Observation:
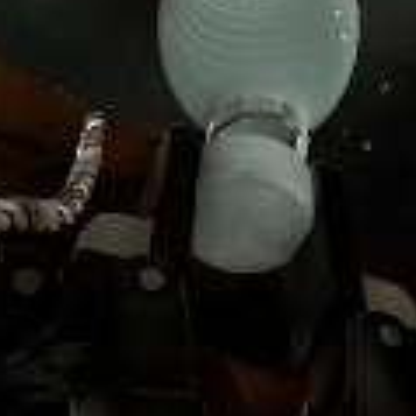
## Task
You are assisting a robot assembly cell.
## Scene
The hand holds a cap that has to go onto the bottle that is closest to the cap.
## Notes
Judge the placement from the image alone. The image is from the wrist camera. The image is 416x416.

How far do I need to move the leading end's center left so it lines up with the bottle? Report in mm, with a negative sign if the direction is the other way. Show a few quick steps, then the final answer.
Leading end at (245, 185), bottle at (258, 152)
Gap along the axis ≈ 11.6 mm
Pushed straight on, it lands at (245, 151)
Its miss has a component of 12.1 px left
Scale that way ≈ 4.22 px/mm
Offset = 12.1 / 4.22 = 2.9 mm
So: -2.9
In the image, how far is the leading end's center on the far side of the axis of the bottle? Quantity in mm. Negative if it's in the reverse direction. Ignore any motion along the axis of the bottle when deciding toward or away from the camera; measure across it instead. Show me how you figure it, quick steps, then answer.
Leading end at (245, 185), bottle at (258, 152)
Gap along the axis ≈ 11.6 mm
Pushed straight on, it lands at (245, 151)
Its miss has a component of 0.7 px to the near side
Scale that way ≈ 3.37 px/mm
Offset = 0.7 / 3.37 = 0.2 mm
So: -0.2
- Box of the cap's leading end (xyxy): [179, 133, 311, 234]
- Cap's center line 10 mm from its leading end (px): (245, 219)
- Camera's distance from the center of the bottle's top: 18.3 cm
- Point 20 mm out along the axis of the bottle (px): (258, 214)
